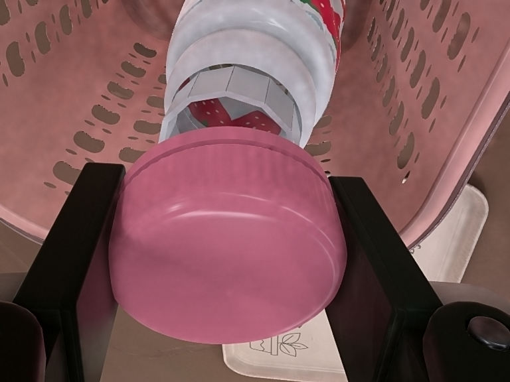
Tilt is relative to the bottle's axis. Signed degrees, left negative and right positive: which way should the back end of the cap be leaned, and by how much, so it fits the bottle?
-10°
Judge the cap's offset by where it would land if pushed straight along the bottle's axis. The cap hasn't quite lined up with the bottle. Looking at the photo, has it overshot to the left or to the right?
It has overshot to the right.
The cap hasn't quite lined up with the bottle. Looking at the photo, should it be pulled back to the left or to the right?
It should be pulled back to the left.
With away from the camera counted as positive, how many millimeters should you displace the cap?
6.8 mm
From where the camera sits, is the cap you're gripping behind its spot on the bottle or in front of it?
In front
